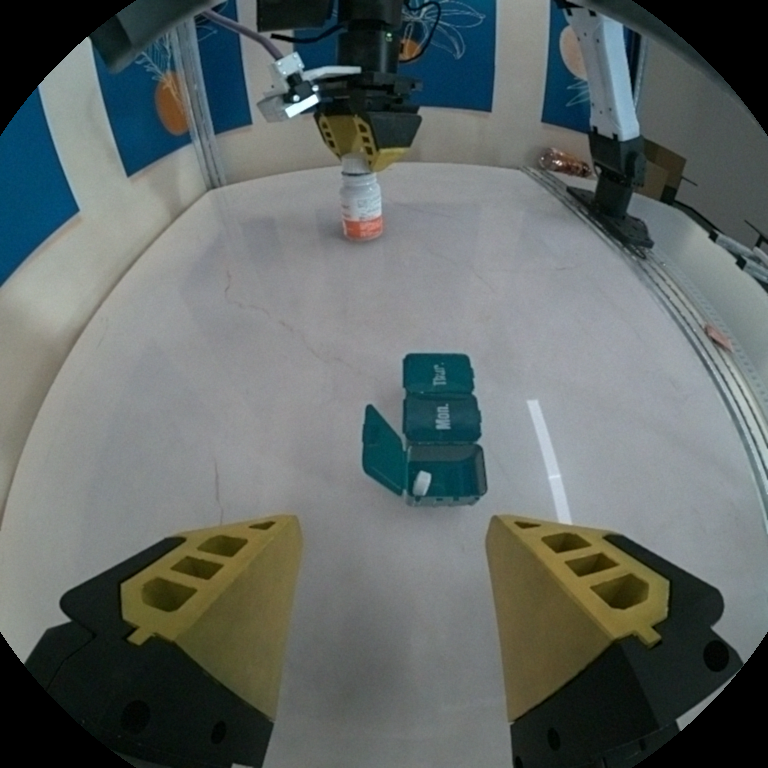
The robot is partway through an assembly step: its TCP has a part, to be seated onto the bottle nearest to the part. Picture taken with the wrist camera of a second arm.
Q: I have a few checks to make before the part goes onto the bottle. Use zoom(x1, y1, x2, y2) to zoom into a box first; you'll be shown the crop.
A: zoom(310, 120, 410, 220)
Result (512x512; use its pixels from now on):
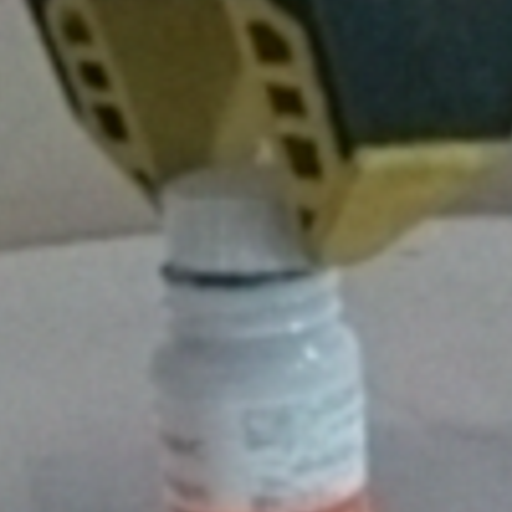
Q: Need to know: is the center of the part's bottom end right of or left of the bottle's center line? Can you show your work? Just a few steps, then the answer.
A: Bottom at (271, 248), bottle at (246, 260)
Gap along the axis ≈ 3.3 mm
Pushed straight on, it lands at (272, 263)
Its miss has a component of 26.2 px right
Scale that way ≈ 5.0 px/mm
Offset = 26.2 / 5.0 = 5.2 mm
Answer: right
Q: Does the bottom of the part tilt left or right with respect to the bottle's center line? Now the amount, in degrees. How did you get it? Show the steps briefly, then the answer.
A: Bottom at (271, 248)
10 mm back along its center line: (269, 203)
If it were straight, that would be at (268, 203)
The difference has a component of 1.1 px right
At about 5.11 px/mm, that's 1.1 / 5.11 = 0.2 mm
Its top leans asin(0.2 / 10) = 1° that way, so its bottom points left
Answer: left, 1°
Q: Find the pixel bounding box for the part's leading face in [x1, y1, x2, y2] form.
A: [166, 225, 377, 274]
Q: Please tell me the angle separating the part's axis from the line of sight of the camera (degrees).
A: 76°
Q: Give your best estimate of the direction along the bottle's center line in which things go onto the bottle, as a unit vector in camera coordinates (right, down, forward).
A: [0.04, 0.59, 0.80]
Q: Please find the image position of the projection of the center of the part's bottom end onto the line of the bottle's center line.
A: (244, 246)
